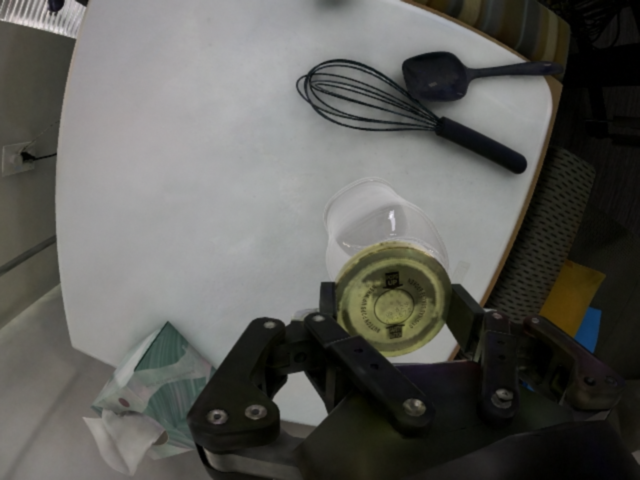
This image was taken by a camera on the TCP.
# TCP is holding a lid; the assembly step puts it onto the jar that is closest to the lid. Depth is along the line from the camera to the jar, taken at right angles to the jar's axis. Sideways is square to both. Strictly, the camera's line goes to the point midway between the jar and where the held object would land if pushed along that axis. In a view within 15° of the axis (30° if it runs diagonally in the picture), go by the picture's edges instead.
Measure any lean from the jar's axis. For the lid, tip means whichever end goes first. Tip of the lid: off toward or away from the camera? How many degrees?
Away, 4°
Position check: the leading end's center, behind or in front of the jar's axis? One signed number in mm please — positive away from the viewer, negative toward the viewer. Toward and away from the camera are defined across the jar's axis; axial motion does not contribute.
-6.0
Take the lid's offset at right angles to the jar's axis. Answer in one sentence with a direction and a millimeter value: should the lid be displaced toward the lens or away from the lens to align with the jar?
It should be displaced 6.0 mm away from the lens.
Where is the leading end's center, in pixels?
[390, 298]
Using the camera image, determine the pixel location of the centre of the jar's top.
[405, 294]
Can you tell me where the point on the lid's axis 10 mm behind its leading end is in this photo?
[393, 306]
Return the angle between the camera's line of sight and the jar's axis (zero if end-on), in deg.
33
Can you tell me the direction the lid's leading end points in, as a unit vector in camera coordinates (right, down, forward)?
[0.03, -0.27, 0.96]
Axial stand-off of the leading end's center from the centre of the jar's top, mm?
6.3 mm
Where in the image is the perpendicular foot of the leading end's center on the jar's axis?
[408, 300]
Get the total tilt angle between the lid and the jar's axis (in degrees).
4
